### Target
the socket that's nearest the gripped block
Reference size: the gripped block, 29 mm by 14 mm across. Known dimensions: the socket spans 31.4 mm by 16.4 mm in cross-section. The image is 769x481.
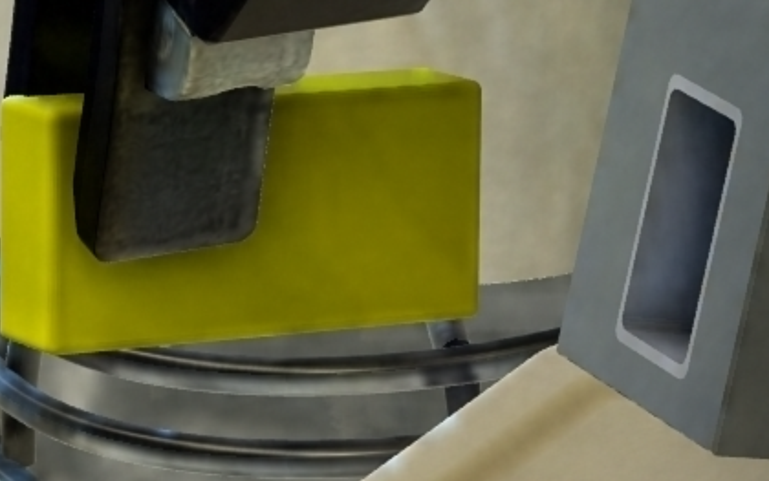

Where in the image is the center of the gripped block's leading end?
(454, 191)
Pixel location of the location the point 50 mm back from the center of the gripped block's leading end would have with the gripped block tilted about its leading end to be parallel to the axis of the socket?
(85, 162)
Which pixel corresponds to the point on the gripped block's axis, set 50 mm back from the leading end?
(87, 220)
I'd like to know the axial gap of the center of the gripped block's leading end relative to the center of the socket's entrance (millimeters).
31.3 mm
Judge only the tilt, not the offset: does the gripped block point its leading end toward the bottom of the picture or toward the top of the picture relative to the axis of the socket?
up
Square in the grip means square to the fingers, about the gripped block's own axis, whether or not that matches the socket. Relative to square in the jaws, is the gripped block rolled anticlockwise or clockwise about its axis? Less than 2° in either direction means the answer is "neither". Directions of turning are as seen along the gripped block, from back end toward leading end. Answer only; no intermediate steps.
anticlockwise
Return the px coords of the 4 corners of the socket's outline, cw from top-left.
(672, 85), (737, 122), (684, 367), (619, 326)
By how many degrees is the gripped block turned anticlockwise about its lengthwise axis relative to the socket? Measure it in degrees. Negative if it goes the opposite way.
8
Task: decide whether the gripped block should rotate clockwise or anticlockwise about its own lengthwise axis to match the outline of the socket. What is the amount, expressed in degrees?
clockwise, 8°
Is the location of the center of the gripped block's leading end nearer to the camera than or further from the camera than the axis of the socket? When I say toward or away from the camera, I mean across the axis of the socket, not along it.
further
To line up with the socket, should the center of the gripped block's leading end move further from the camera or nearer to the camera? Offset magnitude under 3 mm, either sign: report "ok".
ok
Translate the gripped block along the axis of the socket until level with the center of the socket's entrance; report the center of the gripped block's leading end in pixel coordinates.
(674, 209)
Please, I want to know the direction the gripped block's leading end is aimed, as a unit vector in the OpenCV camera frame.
[0.87, -0.07, 0.50]
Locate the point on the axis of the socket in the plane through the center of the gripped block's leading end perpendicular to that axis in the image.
(458, 208)
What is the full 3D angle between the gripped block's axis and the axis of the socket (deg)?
8°
